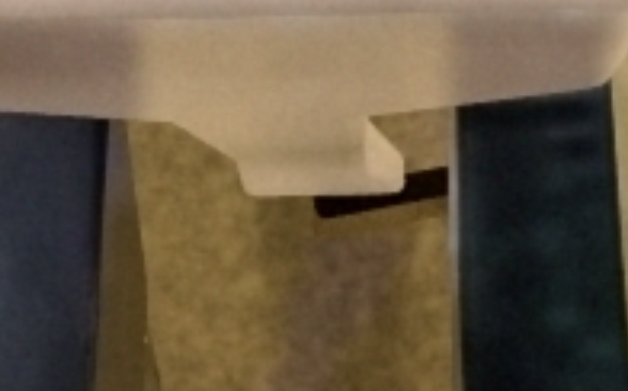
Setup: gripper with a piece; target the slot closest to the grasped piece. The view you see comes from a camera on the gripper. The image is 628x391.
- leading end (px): (323,174)
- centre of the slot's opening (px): (391,201)
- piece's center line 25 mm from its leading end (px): (315,161)
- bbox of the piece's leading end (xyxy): [250, 152, 397, 196]
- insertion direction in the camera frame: [0.03, -0.01, 1.00]
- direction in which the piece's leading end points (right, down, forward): [0.04, 0.10, 0.99]
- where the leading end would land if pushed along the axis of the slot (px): (324,170)

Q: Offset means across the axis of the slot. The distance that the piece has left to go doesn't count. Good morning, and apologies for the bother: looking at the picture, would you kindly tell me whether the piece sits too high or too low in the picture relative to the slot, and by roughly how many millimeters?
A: Too high, by 2.3 mm

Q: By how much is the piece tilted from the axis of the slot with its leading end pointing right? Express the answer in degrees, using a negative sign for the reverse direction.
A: 0.9

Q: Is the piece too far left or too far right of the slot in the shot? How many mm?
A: Left, 5.1 mm

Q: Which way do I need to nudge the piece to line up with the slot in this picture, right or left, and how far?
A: Right, 5.1 mm

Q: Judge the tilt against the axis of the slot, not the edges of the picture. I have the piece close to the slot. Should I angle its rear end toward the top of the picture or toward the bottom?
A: Bottom

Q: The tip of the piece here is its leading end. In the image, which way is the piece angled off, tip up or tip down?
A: Tip down

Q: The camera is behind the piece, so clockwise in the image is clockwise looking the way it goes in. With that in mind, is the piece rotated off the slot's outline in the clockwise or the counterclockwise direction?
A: It's rotated off in the clockwise direction.
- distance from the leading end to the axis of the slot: 0.0056 m
